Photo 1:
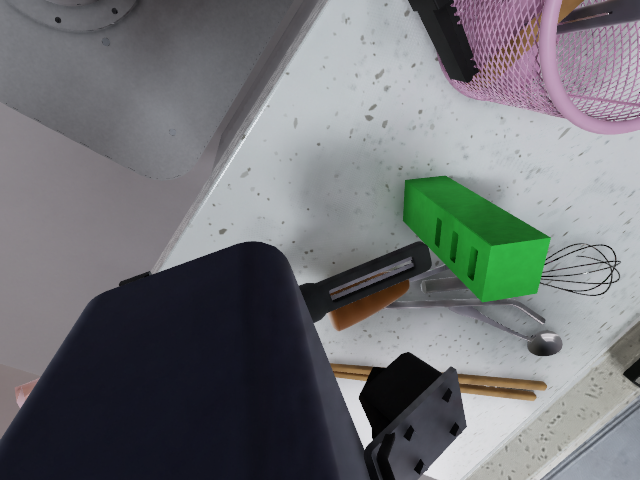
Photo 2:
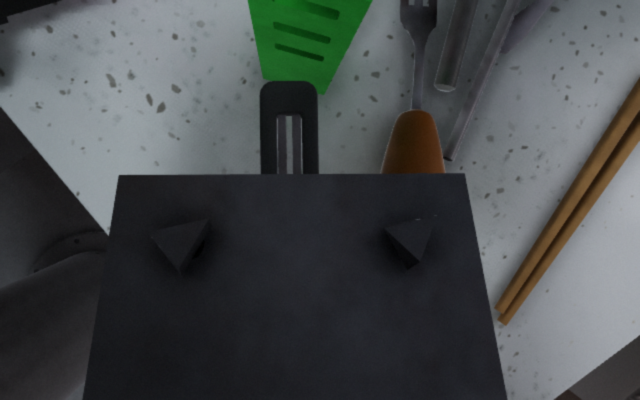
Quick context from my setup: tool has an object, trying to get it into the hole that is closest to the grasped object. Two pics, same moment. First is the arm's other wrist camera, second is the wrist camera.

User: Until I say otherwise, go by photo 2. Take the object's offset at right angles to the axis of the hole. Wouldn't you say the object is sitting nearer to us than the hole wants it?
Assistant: Yes
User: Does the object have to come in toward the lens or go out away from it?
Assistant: out
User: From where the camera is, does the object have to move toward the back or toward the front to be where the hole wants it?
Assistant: back
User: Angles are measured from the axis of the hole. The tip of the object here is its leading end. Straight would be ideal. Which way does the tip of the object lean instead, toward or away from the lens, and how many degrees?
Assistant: Away from the lens, 4°
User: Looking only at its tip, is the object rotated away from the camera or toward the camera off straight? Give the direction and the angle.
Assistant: Away from the camera, 4°
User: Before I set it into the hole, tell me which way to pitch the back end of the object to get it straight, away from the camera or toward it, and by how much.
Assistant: Away from the camera by 4°
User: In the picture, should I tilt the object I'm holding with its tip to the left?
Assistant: No
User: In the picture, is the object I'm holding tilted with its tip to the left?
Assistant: Yes
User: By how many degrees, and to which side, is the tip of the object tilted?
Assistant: 14° to the left
